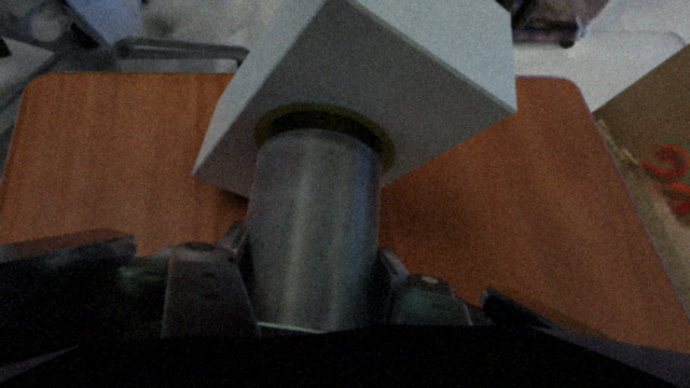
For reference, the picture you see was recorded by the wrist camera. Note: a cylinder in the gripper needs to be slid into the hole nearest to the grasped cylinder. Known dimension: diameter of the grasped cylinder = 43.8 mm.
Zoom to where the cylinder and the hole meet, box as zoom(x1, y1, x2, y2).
zoom(200, 50, 510, 360)
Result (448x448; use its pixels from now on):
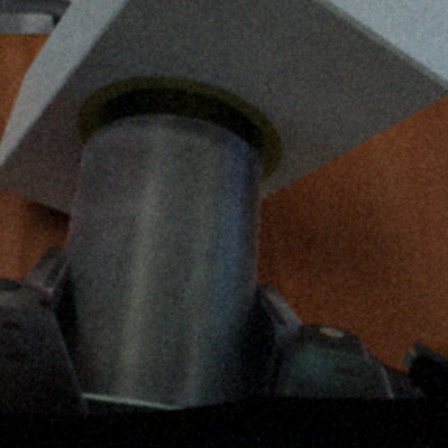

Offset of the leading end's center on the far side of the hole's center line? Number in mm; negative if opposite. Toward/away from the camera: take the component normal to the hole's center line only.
-2.5

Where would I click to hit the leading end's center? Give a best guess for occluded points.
x=173, y=167

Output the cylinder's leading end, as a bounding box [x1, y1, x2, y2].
[83, 113, 262, 209]

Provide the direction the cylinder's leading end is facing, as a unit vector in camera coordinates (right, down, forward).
[0.08, -0.88, 0.47]

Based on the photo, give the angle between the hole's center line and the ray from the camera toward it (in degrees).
56

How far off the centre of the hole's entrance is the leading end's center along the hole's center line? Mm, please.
8.6 mm

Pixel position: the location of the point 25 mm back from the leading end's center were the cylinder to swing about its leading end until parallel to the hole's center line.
x=155, y=259

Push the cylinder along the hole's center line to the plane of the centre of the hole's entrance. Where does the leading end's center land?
x=178, y=139
